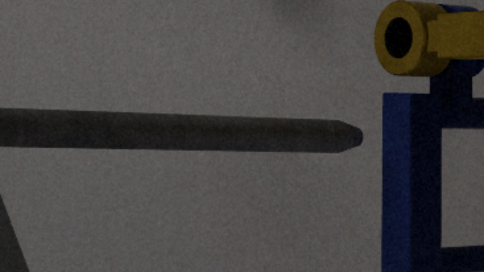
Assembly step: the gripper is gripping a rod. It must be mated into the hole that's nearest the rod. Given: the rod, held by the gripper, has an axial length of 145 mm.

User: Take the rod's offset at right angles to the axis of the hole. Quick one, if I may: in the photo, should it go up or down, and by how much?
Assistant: Up, 18.4 mm
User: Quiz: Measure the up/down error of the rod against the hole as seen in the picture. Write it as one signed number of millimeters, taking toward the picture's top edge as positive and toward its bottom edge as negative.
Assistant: -18.4 mm
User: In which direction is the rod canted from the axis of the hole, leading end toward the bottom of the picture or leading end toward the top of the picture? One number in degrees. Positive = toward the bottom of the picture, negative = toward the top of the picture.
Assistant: 1.1
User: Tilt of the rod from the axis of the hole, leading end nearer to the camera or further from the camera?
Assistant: further
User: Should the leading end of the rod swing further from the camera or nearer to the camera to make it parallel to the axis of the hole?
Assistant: nearer
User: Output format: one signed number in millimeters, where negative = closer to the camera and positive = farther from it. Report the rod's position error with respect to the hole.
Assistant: 3.9
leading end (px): (356, 137)
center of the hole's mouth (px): (398, 37)
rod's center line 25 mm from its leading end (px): (250, 134)
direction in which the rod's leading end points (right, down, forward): [0.80, 0.10, 0.60]
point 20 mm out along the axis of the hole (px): (314, 33)
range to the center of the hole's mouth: 27.7 cm
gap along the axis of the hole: 6.2 mm
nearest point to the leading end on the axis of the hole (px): (372, 36)
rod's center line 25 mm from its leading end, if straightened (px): (248, 136)
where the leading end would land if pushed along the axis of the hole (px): (382, 137)
